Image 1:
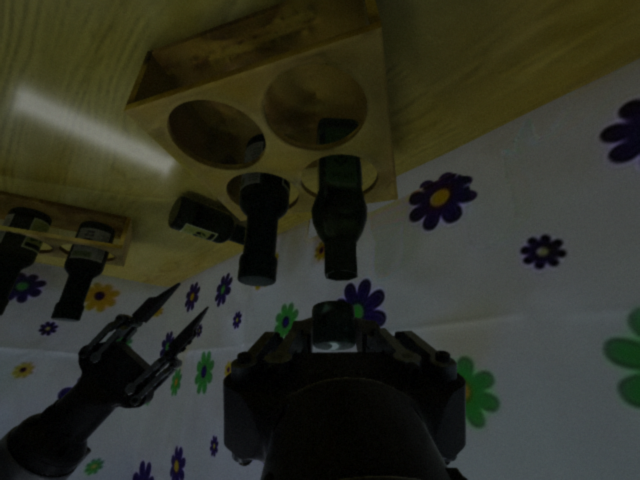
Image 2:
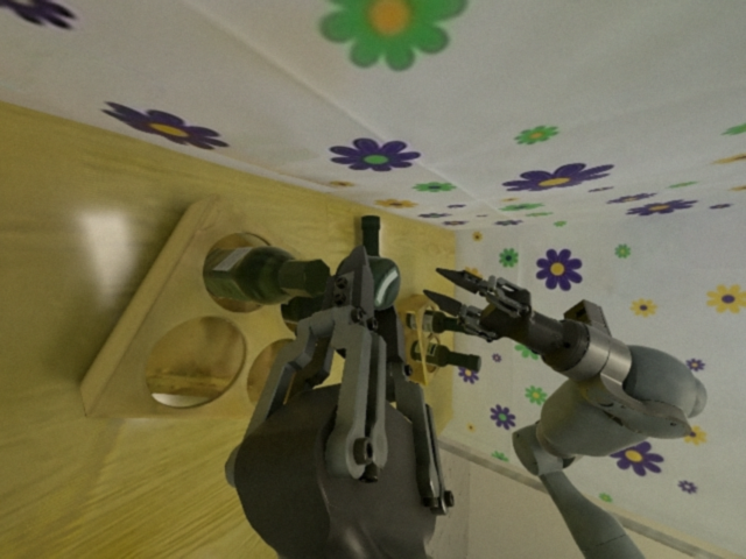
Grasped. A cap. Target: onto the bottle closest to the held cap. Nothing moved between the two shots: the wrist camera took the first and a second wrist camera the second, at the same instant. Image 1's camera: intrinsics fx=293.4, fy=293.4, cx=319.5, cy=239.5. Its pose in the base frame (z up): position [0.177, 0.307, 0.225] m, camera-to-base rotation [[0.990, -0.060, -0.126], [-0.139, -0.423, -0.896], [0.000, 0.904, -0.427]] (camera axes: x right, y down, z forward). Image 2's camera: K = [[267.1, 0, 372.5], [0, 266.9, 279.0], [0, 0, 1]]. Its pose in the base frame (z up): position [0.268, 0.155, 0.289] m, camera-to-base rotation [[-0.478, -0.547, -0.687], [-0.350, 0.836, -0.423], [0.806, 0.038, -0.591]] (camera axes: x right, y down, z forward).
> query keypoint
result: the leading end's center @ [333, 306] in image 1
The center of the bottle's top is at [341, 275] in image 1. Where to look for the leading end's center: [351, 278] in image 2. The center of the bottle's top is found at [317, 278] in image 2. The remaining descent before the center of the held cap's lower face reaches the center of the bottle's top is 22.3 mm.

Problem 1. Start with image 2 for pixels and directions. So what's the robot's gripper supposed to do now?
Tilt the cap's tail end 5° up in the image and 4° away from the camera, pivoting on its leading end. Shift the cap 1 mm down in the image and 9 mm toward the camera. Then slide it straight on.

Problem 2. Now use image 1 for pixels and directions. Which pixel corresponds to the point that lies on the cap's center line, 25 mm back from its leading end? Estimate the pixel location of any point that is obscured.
[334, 340]

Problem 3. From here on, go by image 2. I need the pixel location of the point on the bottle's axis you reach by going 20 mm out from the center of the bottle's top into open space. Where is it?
[339, 279]

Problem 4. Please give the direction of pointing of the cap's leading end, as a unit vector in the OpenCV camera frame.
[-0.75, -0.13, 0.65]

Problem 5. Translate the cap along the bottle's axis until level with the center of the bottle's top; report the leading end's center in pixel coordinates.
[327, 277]

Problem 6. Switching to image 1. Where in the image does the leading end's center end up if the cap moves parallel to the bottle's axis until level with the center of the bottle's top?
[332, 278]

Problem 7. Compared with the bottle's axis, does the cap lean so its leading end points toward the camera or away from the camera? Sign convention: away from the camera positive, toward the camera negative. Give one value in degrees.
7

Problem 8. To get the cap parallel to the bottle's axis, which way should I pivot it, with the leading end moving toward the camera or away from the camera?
Toward

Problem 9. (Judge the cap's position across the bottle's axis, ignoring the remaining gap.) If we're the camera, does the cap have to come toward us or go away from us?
toward us
